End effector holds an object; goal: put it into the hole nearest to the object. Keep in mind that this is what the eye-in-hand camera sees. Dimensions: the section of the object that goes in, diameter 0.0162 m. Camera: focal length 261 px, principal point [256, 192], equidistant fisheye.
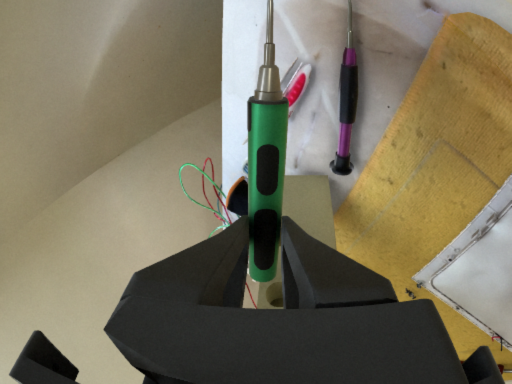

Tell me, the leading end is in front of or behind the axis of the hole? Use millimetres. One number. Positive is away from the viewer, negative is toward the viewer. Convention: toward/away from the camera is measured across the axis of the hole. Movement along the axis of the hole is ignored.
2.9
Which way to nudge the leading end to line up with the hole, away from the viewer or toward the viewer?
Toward
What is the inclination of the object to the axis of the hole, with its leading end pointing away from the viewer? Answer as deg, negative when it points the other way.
-14
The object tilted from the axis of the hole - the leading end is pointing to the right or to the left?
Left
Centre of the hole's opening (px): [279, 294]
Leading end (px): [262, 272]
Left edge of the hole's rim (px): [265, 296]
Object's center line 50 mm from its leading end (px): [265, 199]
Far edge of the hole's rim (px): [277, 281]
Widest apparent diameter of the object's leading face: 28 px
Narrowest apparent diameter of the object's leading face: 21 px
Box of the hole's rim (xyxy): [265, 281, 293, 307]
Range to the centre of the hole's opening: 17.9 cm
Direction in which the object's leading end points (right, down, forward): [-0.01, 0.86, 0.52]
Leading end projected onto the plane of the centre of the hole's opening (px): [266, 292]
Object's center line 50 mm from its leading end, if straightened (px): [253, 218]
